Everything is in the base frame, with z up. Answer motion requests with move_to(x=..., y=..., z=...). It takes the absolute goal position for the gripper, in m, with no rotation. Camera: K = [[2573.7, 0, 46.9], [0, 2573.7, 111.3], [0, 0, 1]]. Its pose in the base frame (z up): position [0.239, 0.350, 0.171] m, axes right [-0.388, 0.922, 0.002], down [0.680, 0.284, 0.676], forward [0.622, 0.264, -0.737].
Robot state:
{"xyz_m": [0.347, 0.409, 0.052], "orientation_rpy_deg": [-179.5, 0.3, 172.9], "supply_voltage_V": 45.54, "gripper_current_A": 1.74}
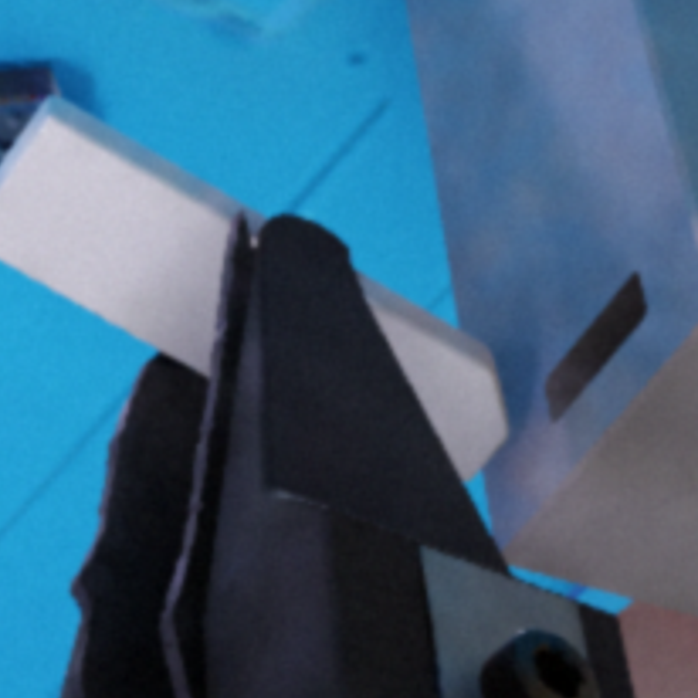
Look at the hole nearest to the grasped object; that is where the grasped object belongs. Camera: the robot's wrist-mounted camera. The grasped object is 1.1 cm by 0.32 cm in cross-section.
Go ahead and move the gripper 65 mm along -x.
move_to(x=0.282, y=0.409, z=0.052)
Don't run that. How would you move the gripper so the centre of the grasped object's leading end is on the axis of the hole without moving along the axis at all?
move_to(x=0.336, y=0.409, z=0.052)
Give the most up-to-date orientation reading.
[-179.5, 0.3, 172.9]
